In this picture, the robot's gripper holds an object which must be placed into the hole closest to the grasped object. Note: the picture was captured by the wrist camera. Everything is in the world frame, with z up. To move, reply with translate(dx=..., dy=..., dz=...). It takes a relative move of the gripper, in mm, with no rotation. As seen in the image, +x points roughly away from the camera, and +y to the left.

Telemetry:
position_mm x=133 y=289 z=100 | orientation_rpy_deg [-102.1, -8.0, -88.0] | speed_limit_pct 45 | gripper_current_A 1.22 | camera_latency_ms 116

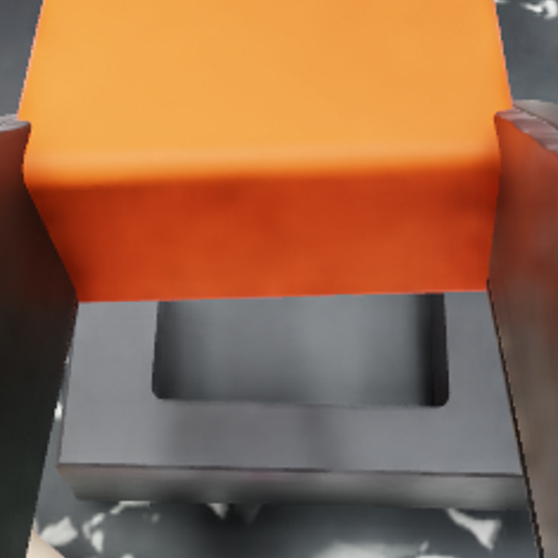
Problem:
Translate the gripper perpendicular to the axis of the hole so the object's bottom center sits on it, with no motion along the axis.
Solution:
translate(dx=7, dy=-6, dz=0)
